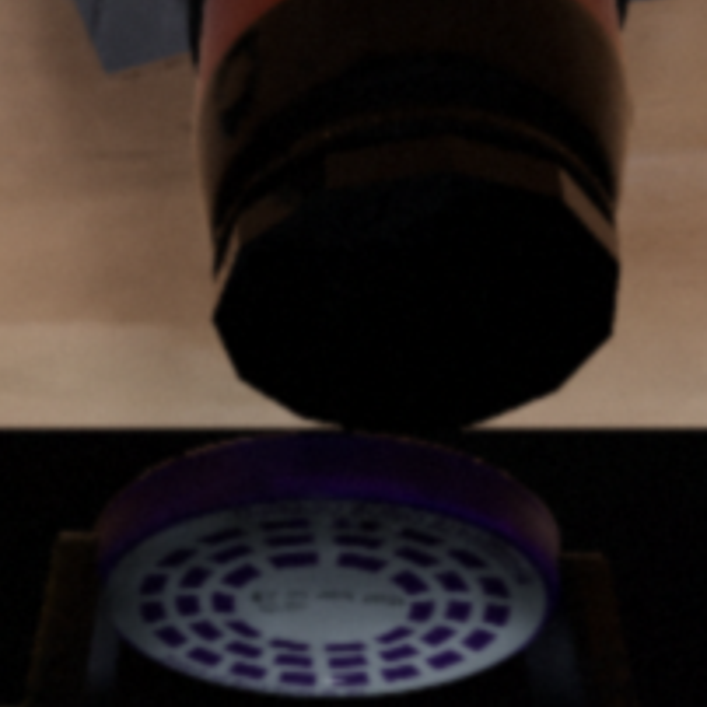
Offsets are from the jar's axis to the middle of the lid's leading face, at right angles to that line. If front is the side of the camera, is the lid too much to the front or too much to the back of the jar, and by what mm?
Too much to the back, 11.8 mm.
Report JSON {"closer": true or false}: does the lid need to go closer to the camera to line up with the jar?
{"closer": true}
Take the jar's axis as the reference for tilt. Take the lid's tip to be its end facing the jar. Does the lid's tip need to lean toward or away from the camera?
It needs to lean toward the camera.
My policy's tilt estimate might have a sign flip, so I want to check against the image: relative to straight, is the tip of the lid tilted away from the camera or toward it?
The tip is tilted away from the camera.
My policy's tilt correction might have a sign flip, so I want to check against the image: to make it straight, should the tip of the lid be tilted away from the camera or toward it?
The tip should be tilted toward the camera.
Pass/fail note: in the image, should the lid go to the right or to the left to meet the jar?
To the right
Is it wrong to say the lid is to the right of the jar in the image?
Yes
